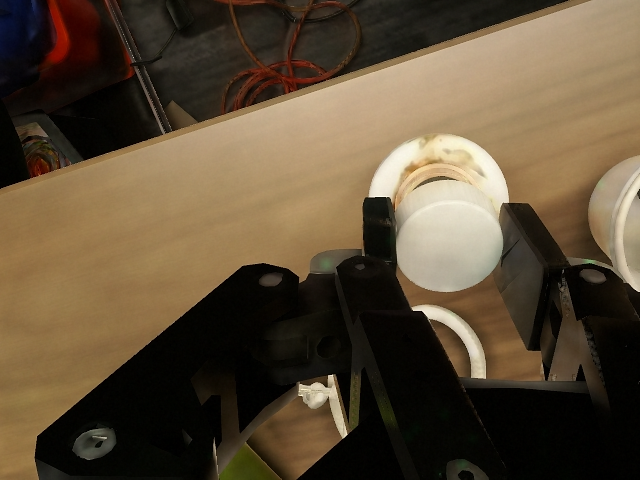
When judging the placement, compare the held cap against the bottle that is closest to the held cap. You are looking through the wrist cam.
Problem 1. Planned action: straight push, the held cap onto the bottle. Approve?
Not yet. Tilt the held cap's back end 5 deg to the left and 22 deg toward the top of the picture, pivoting on its leading end. Move the held cap 0.5 mm to the left and 3.0 mm toward the top of the picture. Then push it straight on.
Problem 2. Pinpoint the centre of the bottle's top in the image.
(440, 211)
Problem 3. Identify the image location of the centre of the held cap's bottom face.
(443, 226)
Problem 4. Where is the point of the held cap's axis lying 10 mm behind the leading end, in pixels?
(448, 246)
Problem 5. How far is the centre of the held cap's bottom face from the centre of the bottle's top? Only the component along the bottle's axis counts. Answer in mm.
Hard to tell from nearly end-on: about 0 to 14 mm. A side view would help.
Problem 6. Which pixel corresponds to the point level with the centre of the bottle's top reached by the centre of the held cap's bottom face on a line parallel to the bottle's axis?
(442, 222)
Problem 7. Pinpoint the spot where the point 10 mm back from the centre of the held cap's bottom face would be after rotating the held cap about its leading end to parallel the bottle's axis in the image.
(445, 231)
